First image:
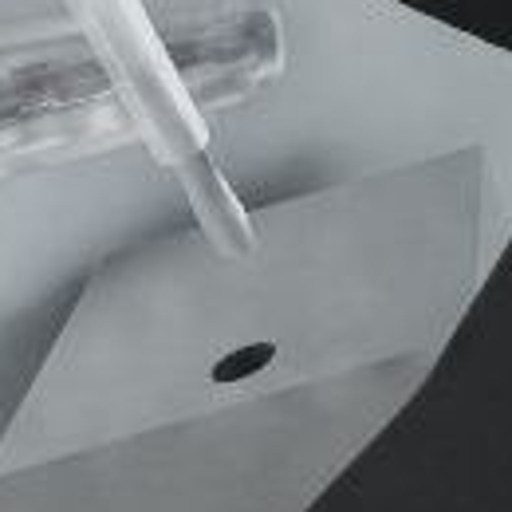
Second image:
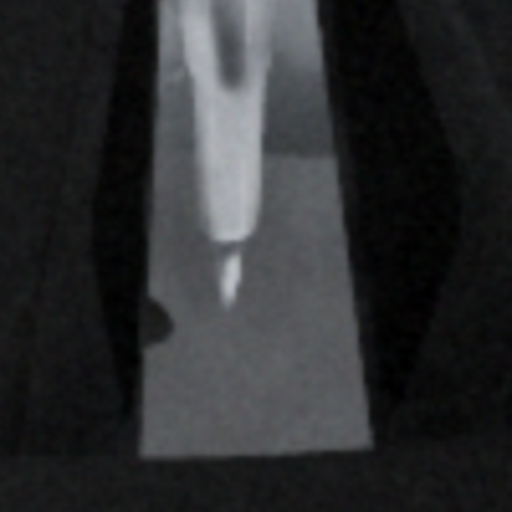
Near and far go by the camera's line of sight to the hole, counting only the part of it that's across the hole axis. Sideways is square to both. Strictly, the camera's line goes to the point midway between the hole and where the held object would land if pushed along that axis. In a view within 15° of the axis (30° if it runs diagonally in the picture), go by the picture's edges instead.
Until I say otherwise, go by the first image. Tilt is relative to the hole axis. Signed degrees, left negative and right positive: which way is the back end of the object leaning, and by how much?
-8.3°
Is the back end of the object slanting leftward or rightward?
It slants leftward.
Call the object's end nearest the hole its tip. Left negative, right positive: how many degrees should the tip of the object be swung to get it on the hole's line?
-8.3°
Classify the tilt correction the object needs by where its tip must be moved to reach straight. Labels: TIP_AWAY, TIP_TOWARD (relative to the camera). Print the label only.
TIP_TOWARD
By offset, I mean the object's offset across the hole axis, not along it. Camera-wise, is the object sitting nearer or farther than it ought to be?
farther
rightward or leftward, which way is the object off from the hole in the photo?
rightward
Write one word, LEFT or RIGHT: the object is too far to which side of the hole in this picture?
RIGHT
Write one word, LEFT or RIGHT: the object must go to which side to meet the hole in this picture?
LEFT
